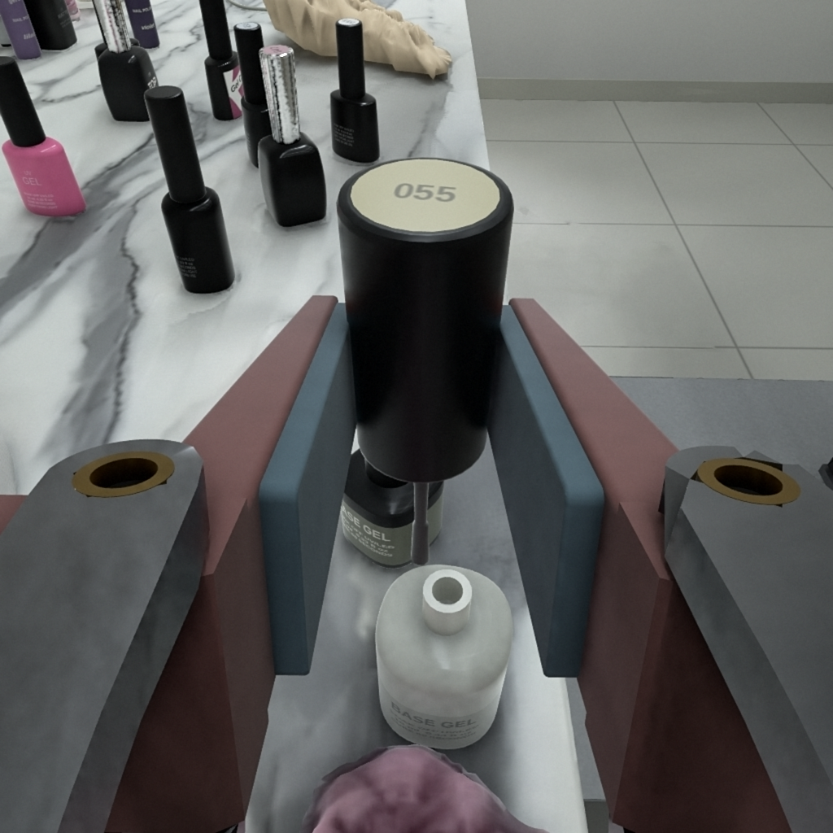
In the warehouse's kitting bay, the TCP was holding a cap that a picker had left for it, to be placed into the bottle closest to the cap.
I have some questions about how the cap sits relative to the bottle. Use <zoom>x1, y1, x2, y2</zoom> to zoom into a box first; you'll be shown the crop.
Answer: <zoom>340, 440, 510, 610</zoom>
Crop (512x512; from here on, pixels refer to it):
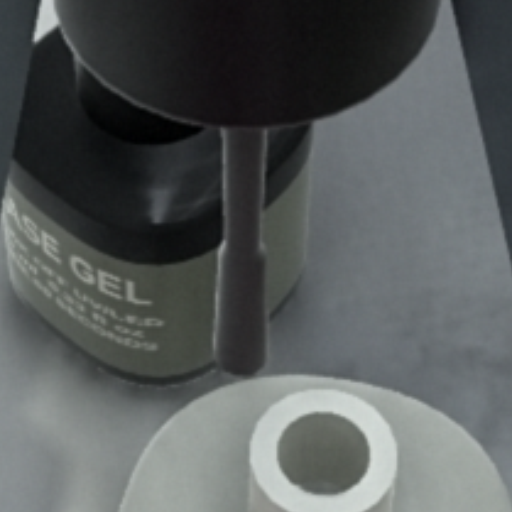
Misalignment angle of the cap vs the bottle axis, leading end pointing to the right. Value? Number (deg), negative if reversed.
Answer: 0
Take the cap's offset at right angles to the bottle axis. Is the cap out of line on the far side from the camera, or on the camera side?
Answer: On the camera side, 1 mm.
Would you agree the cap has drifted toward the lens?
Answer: Yes
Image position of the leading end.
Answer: (241, 352)
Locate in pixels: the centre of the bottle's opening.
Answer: (323, 453)
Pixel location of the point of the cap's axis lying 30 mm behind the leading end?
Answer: (245, 76)
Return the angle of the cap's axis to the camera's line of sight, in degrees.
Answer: 33 degrees
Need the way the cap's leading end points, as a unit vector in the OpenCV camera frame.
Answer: [0.00, 0.70, 0.71]
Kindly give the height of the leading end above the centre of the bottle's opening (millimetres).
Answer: 14 mm
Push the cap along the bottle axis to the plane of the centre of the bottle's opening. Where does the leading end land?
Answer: (238, 457)
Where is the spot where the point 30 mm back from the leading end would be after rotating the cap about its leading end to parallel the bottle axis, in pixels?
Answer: (248, 76)
